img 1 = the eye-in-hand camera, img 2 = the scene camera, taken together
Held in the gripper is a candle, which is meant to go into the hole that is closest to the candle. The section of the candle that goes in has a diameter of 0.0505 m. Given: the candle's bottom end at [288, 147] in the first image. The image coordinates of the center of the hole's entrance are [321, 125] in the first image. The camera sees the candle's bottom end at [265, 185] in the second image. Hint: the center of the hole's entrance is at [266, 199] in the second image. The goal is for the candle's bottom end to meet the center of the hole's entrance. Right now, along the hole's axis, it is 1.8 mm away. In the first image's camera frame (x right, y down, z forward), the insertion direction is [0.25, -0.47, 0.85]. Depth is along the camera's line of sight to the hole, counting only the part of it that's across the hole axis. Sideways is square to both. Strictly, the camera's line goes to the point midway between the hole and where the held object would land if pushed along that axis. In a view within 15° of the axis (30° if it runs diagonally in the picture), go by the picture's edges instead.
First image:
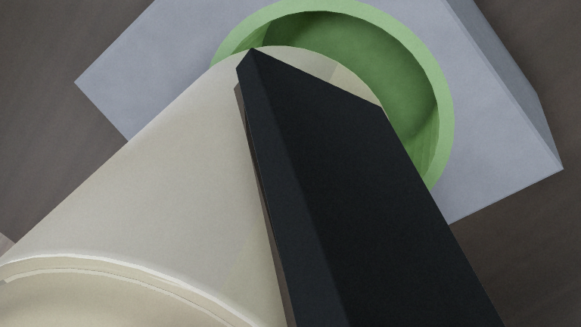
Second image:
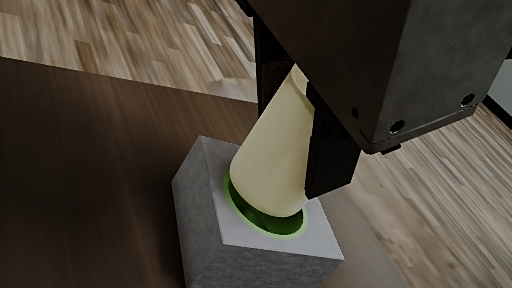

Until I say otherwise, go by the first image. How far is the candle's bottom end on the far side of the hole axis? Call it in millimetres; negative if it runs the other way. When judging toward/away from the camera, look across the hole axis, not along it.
8.3
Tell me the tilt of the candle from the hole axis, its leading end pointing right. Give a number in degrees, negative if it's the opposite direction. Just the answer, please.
-1
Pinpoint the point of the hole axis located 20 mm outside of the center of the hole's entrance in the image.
[300, 167]
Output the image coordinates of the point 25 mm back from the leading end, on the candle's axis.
[256, 207]
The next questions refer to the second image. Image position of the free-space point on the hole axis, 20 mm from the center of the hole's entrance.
[284, 176]
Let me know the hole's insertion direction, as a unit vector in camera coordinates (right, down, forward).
[-0.49, 0.70, 0.51]
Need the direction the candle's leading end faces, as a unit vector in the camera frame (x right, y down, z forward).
[-0.48, 0.71, 0.52]
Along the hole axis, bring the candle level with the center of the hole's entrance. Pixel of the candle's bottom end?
[263, 187]
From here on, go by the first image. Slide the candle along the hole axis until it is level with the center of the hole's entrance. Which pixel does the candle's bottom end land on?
[290, 144]
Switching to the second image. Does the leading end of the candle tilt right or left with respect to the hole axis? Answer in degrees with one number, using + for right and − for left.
1
